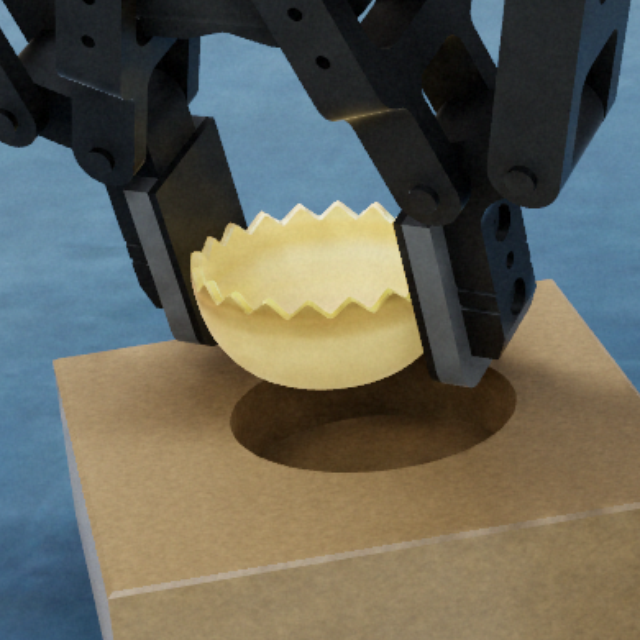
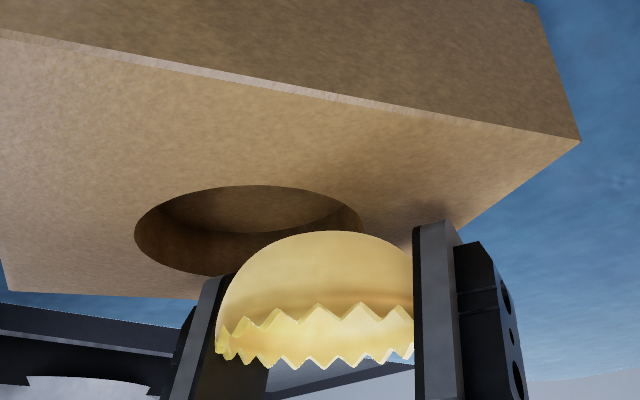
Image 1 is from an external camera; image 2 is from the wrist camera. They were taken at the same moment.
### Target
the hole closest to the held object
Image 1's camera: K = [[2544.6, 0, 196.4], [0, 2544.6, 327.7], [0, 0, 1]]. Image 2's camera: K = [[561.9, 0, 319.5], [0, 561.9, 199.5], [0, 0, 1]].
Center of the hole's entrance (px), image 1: [372, 408]
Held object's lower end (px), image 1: [332, 361]
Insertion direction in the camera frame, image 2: [-0.07, -0.89, 0.46]
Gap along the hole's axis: 2.9 mm
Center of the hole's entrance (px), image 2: [251, 239]
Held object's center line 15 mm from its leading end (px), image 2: [329, 318]
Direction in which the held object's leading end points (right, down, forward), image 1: [0.09, 0.91, 0.40]
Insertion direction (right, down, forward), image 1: [0.11, 0.92, 0.38]
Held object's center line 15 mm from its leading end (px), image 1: [326, 283]
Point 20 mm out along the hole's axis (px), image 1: [361, 300]
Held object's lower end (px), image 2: [325, 251]
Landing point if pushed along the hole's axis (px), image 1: [333, 376]
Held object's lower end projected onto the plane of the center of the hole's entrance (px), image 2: [324, 239]

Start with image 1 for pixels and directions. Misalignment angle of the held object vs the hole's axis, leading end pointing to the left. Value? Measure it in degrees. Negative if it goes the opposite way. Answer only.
1

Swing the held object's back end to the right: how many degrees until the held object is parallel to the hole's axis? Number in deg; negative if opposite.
-1
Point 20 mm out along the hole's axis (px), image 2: [253, 330]

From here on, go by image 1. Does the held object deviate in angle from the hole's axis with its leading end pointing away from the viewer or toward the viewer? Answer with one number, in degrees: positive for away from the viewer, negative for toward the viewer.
1

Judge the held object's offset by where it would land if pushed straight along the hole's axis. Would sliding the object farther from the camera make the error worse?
Yes

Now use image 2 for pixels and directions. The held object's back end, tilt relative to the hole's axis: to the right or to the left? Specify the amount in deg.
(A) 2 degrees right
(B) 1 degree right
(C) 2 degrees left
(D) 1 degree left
C

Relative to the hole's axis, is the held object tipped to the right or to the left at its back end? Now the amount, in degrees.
2 degrees left
